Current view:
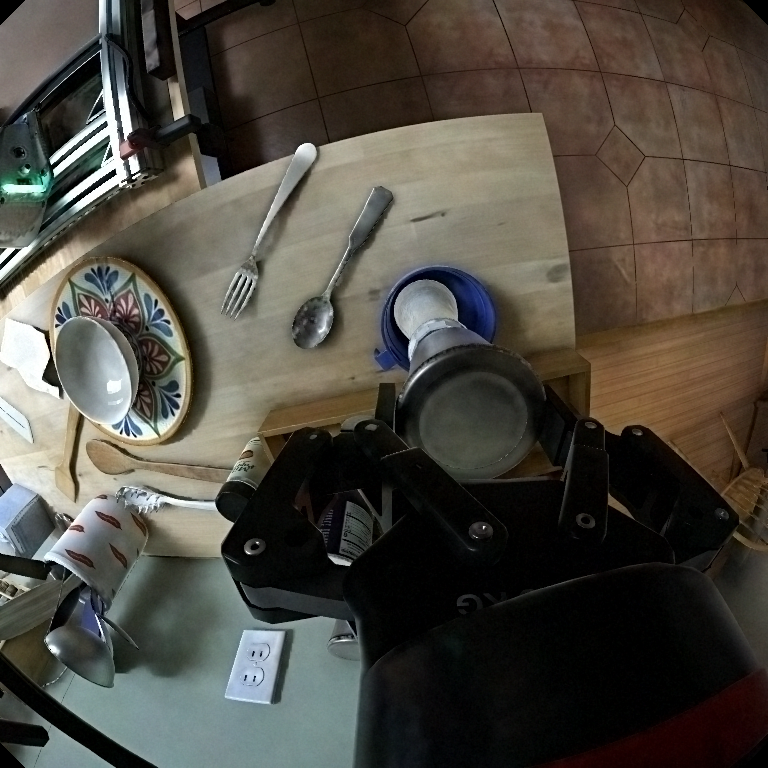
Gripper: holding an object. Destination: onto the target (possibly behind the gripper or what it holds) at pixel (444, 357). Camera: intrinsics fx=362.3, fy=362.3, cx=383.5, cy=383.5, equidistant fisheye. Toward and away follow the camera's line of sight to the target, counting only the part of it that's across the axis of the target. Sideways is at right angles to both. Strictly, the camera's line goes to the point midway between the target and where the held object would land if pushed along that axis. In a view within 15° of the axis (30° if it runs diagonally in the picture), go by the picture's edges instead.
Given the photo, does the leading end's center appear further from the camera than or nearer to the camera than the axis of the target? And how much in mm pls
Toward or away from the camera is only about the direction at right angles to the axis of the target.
Nearer, 7.2 mm

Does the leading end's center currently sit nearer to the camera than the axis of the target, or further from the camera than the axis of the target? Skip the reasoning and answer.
Nearer

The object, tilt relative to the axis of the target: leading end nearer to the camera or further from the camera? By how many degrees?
Further, 2°

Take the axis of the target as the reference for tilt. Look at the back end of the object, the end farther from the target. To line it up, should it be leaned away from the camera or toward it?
Away
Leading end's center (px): [452, 368]
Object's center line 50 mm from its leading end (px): [468, 409]
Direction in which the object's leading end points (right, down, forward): [0.03, -0.39, 0.92]
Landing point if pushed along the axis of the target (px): [443, 346]
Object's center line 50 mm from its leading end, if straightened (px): [470, 411]
